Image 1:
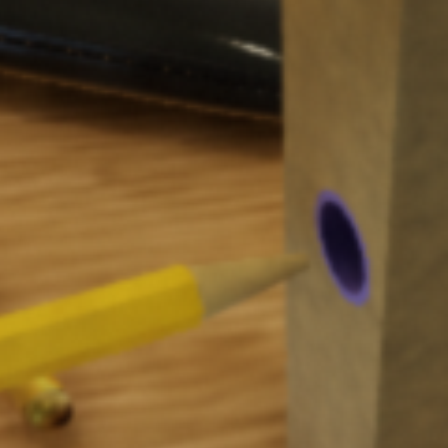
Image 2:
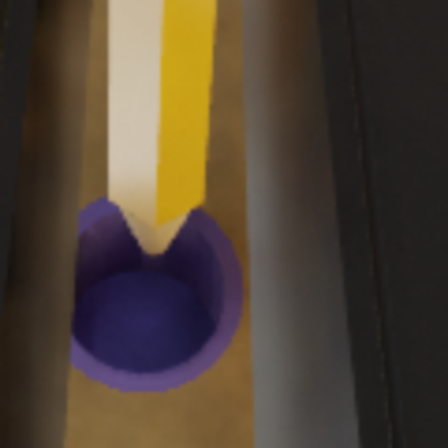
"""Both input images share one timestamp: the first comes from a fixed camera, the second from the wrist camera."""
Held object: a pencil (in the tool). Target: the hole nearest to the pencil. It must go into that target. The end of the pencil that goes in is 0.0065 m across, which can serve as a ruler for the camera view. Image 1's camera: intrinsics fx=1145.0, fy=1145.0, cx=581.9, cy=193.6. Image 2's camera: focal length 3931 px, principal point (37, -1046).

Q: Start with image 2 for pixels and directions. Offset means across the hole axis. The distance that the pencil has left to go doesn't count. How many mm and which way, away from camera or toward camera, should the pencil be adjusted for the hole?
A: 2.3 mm toward the camera.
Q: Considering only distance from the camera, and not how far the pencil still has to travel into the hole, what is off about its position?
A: It is too far from the camera
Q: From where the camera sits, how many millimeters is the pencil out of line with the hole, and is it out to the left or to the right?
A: 0.8 mm, to the right
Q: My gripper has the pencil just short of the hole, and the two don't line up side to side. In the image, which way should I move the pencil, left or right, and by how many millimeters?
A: Left, 0.8 mm
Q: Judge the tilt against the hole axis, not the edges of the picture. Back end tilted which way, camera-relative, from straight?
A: Toward the camera.
